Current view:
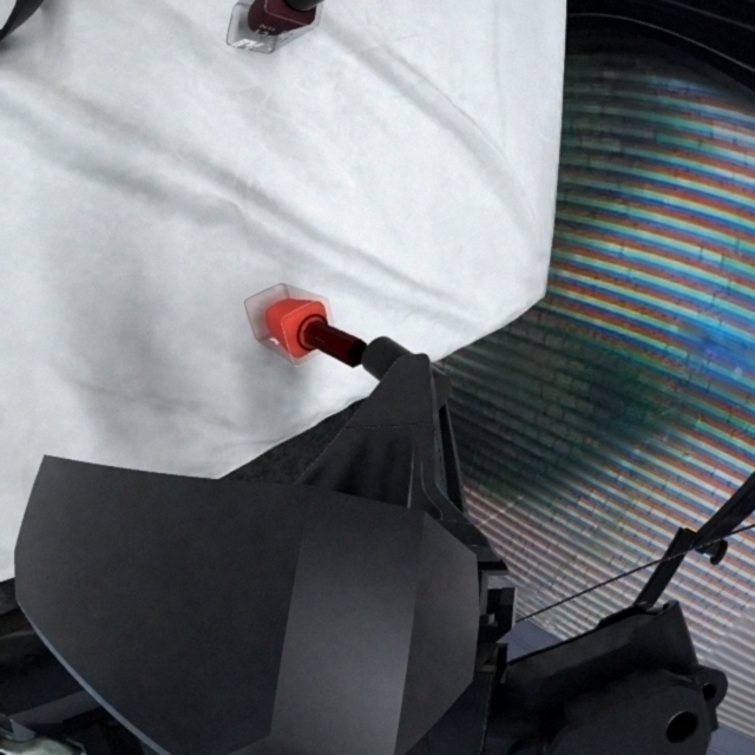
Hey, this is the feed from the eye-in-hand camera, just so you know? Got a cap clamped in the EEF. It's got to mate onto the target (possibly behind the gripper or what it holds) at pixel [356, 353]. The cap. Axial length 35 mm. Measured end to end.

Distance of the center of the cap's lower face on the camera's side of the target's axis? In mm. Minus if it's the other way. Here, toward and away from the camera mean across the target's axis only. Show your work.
Leading end at (378, 354), target at (356, 353)
Gap along the axis ≈ 6.3 mm
Pushed straight on, it lands at (367, 349)
Its miss has a component of 8.5 px away from the camera
Scale that way ≈ 1.64 px/mm
Offset = 8.5 / 1.64 = 5.2 mm
So: -5.2
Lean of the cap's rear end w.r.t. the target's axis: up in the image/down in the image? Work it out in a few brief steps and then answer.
Leading end at (378, 354)
10 mm back along its center line: (393, 365)
If it were straight, that would be at (395, 362)
The difference has a component of 3.5 px down in the image
At about 2.53 px/mm, that's 3.5 / 2.53 = 1.4 mm
Its rear end leans asin(1.4 / 10) = 8° that way, so its leading end points up in the image
So: down
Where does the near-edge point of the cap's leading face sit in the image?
(364, 348)
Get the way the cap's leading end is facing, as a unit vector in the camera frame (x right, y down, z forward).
[-0.59, -0.47, 0.65]
